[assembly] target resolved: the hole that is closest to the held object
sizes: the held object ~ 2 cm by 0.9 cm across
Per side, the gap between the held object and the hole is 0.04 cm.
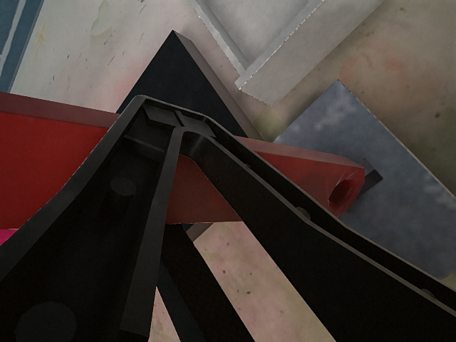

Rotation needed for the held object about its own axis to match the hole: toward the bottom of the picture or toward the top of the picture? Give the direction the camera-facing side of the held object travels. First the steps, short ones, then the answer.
Across its leading end, its midline runs from (339, 203) to (356, 172)
Matched to the hole, that would run from (335, 199) to (361, 176)
So it's rolled about 20° toward the top of the picture
So: Down
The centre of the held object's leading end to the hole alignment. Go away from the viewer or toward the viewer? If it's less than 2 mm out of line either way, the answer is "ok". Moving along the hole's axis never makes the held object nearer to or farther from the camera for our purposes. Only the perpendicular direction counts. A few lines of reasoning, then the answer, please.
Leading end at (347, 188), hole at (349, 186)
Gap along the axis ≈ 2.0 mm
Pushed straight in, it lands at (349, 188)
Its miss has a component of 0.3 px toward the viewer
Scale that way ≈ 2.86 px/mm
Offset = 0.3 / 2.86 = 0.1 mm
So: ok
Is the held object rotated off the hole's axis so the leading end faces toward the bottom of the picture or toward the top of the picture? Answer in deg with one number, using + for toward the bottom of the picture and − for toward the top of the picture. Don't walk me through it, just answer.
-2
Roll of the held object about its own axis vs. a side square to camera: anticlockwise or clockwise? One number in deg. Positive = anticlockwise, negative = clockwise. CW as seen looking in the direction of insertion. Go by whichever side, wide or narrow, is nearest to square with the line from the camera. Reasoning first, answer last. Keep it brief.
Across its leading end, its midline runs from (339, 203) to (356, 172)
Square to the camera, that would run from (346, 206) to (349, 169)
So it's rolled about 27° clockwise
So: -27
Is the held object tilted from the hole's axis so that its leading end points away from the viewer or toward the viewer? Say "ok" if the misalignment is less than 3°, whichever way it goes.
Toward
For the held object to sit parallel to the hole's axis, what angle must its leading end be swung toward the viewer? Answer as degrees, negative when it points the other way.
-14
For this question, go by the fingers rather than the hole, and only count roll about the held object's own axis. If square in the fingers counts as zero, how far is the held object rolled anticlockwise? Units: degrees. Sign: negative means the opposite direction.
15
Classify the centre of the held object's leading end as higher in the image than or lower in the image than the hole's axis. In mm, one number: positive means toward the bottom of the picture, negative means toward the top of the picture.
0.7
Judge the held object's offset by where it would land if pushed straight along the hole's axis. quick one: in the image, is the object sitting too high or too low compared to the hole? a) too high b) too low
b
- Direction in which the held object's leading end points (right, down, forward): [0.78, 0.07, 0.62]
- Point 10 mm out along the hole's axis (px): (340, 184)
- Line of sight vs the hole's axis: 16°
